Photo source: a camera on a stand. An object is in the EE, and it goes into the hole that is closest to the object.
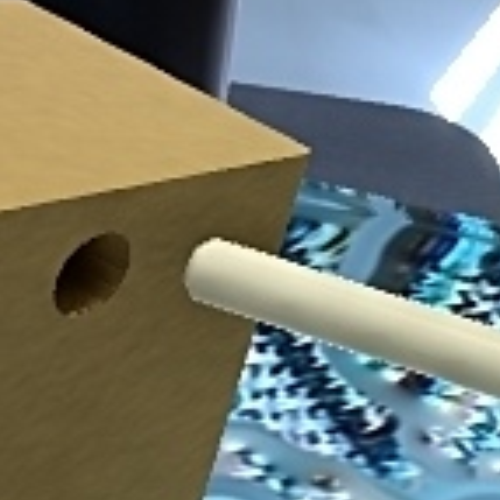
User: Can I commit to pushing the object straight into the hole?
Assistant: Not yet. Swing the object's rear end 11° down in the image and 11° towards the camera, pivoting on its leading end. Move the object 5.0 mm down in the image and 2.0 mm towards the camera. Then guide it straight in.
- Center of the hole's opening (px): (93, 274)
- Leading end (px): (195, 265)
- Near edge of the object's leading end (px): (185, 257)
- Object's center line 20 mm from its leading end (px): (409, 334)
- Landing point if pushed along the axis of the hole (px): (138, 234)
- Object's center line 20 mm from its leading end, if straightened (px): (378, 366)
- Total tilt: 15°
